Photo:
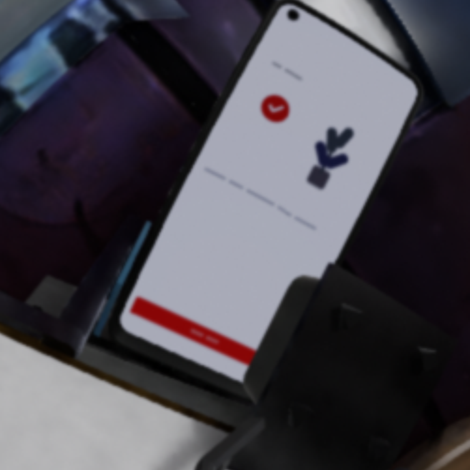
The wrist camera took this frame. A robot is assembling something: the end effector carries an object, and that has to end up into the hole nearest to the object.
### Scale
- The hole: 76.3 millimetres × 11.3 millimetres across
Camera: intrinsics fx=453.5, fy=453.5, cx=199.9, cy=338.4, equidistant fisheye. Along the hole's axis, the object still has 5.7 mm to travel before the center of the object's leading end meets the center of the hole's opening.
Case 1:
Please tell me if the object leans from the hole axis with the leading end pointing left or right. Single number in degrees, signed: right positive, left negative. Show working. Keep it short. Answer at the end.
Leading end at (183, 372)
50 mm back along its center line: (239, 264)
If it were straight, that would be at (237, 264)
The difference has a component of 2.0 px right
At about 2.54 px/mm, that's 2.0 / 2.54 = 0.8 mm
Its tail end leans asin(0.8 / 50) = 1° that way, so its leading end points left
=> -1

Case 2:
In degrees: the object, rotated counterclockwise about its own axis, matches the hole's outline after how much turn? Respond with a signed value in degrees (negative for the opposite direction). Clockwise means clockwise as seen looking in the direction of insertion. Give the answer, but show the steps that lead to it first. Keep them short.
Across its leading end, its midline runs from (110, 340) to (252, 401)
Matched to the hole, that would run from (110, 342) to (251, 399)
So it's rolled about 4° clockwise
=> 4

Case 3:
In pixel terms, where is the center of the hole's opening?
(140, 357)

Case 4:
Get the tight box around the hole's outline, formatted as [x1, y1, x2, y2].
[56, 321, 218, 392]

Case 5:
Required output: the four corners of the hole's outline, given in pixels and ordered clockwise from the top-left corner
(60, 321), (214, 381), (218, 392), (56, 330)

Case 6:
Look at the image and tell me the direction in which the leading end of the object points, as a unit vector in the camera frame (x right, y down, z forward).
[-0.45, 0.86, 0.23]

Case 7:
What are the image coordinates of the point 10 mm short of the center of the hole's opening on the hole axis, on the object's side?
(149, 337)

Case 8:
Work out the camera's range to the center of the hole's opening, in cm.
19.9 cm

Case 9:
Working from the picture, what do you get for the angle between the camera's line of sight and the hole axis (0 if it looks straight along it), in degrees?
69°

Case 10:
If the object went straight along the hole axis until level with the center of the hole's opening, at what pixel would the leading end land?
(178, 383)
